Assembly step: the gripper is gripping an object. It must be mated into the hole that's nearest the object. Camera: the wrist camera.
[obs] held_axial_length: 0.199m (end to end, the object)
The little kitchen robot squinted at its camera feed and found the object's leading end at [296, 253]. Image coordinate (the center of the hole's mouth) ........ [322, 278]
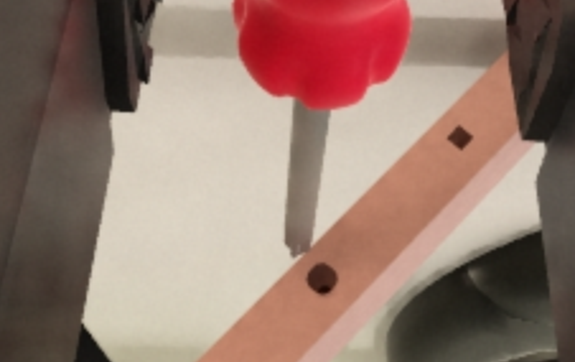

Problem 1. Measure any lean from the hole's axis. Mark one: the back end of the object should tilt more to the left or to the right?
left
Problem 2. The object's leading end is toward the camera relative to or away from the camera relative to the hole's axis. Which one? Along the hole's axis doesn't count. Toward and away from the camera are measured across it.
Away
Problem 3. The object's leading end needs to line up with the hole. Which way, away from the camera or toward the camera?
Toward
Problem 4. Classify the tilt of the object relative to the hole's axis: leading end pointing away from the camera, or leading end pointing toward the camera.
Away
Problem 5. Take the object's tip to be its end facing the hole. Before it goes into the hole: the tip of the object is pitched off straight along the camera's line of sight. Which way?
Away from the lens
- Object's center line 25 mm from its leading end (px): [300, 212]
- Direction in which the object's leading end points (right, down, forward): [-0.02, 0.56, 0.83]
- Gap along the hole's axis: 6 mm
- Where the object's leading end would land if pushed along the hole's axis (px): [298, 263]
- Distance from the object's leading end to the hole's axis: 6 mm
